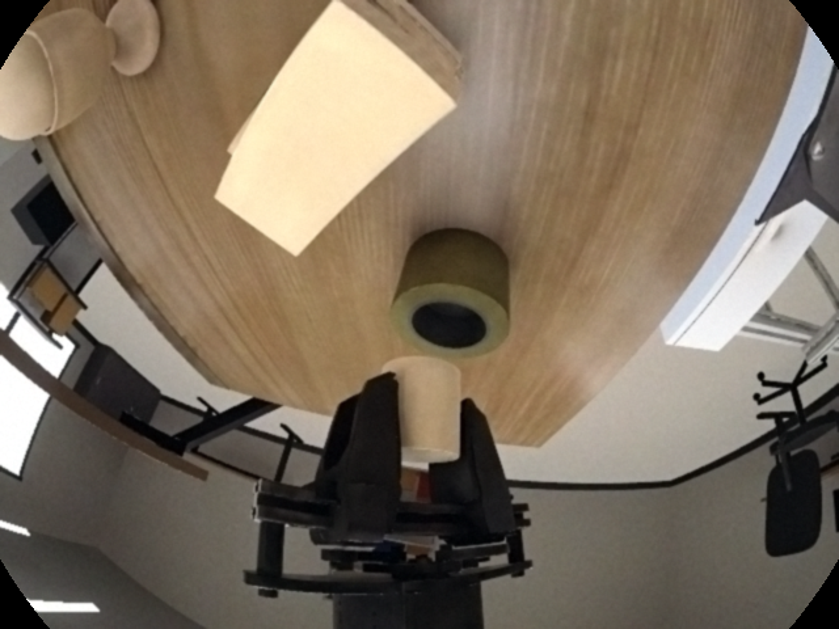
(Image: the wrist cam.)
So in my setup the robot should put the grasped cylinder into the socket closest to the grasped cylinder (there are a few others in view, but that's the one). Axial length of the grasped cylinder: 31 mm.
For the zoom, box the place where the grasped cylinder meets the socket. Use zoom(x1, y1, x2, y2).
zoom(230, 210, 570, 550)
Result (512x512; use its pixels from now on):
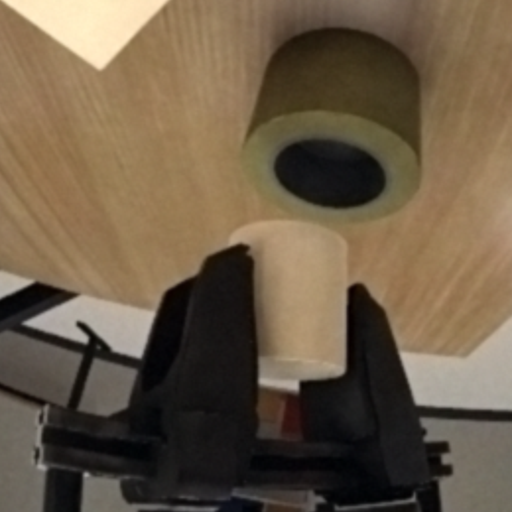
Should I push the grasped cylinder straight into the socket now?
No. Tilt the grasped cylinder's back end 7 deg left and 4 deg to the near side, pivoting on its leading end. Shift the grasped cylinder 7.5 mm right and 7.0 mm to the far side. Then guide it straight in.
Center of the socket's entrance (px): (329, 176)
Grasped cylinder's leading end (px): (288, 245)
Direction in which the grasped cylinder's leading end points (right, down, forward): [0.05, -0.83, 0.55]
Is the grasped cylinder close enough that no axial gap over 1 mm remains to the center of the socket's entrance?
No
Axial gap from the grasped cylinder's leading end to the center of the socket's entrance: 27.5 mm
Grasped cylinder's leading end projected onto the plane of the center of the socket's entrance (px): (305, 157)
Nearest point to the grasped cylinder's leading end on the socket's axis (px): (316, 262)
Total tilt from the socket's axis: 8 deg
